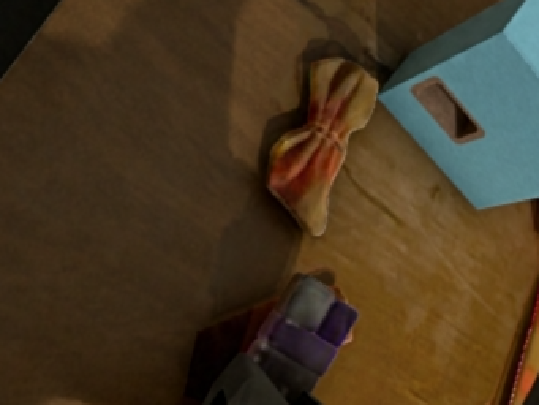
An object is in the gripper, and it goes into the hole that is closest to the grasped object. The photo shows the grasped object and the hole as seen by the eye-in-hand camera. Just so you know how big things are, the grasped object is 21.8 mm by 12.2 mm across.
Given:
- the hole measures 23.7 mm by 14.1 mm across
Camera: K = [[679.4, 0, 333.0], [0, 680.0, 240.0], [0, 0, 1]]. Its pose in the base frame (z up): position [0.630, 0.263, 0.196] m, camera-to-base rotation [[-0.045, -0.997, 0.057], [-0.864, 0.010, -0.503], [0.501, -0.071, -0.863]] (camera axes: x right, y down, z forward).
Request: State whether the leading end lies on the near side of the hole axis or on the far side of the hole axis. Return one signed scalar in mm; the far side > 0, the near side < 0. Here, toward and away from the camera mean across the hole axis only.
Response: -6.6

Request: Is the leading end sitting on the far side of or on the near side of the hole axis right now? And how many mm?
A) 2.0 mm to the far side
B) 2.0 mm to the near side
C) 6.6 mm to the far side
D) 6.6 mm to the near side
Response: D

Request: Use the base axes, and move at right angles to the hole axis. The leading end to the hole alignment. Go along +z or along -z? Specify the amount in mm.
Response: -z, 7.5 mm

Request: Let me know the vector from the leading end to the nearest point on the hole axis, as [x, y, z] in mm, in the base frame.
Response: [0.6, 0.6, -7.5]

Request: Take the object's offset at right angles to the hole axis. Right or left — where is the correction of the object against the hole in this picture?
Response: Left

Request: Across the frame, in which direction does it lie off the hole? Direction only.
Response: right

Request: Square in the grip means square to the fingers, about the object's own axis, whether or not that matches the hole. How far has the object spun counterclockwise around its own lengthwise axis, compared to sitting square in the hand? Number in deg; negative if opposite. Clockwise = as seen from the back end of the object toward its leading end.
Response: 3

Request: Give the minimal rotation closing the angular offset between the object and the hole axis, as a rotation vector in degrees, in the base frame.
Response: [9, 9, -11]

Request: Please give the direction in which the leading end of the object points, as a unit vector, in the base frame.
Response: [0.83, -0.52, 0.22]

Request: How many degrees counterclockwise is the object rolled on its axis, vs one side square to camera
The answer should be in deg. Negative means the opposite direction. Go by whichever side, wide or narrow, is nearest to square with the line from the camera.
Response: -20

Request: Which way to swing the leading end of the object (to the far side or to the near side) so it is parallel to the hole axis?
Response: Far side

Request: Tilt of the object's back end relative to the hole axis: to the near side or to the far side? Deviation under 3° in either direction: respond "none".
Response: Far side

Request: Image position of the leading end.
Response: (329, 289)

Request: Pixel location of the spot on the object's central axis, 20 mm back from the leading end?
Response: (294, 346)

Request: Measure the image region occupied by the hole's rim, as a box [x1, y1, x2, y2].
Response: [414, 81, 480, 139]

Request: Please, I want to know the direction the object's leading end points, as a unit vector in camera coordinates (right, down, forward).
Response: [0.52, -0.84, 0.12]

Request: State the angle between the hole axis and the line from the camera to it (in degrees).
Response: 53°

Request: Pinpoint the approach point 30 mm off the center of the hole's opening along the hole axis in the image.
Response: (403, 169)

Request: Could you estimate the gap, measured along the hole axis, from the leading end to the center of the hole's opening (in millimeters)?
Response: 82.8 mm

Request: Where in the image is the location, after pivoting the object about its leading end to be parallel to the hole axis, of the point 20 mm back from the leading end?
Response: (290, 341)

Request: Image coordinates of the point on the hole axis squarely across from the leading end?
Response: (315, 287)
